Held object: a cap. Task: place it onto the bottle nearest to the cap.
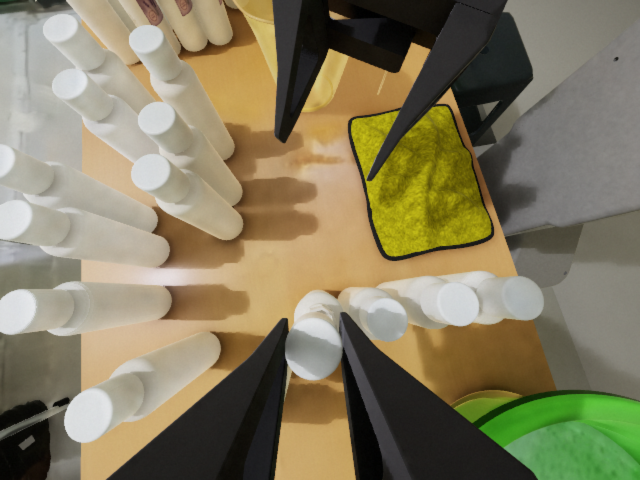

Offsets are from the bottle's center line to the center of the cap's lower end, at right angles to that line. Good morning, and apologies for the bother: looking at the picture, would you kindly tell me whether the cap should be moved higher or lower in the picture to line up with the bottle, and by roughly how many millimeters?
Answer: Higher, by 3.3 mm
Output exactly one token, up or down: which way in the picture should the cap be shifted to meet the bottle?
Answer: up
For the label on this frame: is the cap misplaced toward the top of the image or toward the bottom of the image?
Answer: Bottom
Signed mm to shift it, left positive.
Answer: -3.3 mm
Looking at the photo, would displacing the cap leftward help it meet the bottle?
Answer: No
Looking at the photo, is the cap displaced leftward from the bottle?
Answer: Yes
